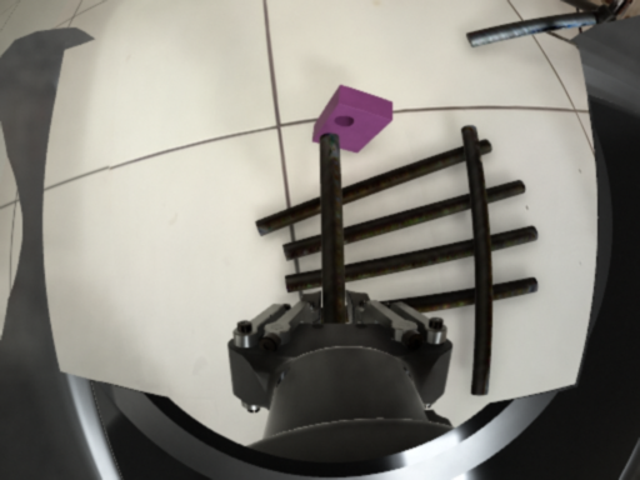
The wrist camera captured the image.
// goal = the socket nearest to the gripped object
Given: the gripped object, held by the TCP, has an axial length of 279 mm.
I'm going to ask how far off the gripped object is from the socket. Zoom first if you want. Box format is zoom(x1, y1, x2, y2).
zoom(250, 70, 390, 210)
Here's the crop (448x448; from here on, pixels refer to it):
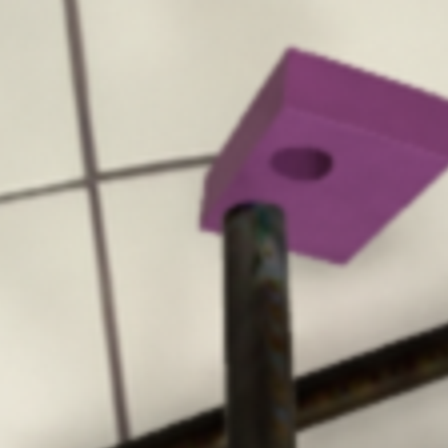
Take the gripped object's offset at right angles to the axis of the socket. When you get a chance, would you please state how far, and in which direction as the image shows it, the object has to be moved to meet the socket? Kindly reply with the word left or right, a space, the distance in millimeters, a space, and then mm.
right 12.0 mm
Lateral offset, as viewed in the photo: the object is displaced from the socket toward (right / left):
Left
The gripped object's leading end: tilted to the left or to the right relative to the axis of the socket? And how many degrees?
Left, 6°
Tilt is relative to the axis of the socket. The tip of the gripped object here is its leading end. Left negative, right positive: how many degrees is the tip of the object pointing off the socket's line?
-6°
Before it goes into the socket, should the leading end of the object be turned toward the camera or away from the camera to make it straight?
toward
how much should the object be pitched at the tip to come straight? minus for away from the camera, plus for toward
+5°
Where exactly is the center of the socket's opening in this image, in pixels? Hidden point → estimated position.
(302, 164)
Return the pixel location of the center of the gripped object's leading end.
(255, 219)
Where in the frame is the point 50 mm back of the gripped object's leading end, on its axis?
(260, 380)
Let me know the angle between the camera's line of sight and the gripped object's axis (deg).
56°
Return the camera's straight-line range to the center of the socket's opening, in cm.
30.1 cm
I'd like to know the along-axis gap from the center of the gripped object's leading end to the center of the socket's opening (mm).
22.5 mm
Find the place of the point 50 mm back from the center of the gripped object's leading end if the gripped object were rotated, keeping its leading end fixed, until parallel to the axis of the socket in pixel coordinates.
(238, 385)
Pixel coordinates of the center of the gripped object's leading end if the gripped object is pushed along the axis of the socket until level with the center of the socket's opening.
(261, 153)
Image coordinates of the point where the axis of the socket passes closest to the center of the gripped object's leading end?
(297, 230)
